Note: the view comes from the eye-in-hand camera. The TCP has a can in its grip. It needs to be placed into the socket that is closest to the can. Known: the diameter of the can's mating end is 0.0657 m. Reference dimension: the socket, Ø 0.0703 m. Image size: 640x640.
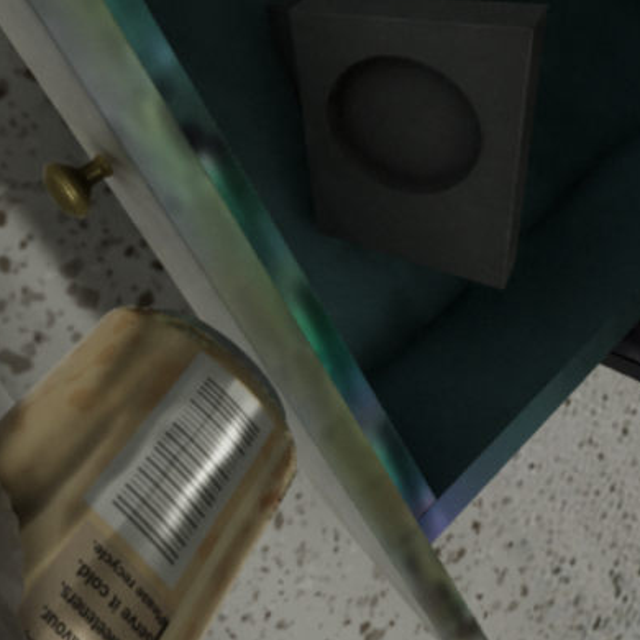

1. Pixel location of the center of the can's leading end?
(212, 373)
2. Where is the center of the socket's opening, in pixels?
(398, 129)
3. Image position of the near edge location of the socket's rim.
(441, 72)
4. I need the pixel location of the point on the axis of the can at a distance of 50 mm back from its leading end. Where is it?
(82, 543)
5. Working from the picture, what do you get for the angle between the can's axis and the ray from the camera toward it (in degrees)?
68 degrees
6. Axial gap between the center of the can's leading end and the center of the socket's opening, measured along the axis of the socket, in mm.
139.8 mm
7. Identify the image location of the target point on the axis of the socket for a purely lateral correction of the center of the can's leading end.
(211, 379)
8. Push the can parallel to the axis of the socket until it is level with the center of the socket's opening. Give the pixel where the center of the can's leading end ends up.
(401, 121)
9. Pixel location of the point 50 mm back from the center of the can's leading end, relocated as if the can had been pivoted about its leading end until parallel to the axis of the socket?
(83, 544)
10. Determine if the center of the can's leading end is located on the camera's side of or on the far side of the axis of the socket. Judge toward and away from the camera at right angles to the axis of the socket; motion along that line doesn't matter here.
camera's side
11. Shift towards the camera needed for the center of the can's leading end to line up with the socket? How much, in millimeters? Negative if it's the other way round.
-4.3
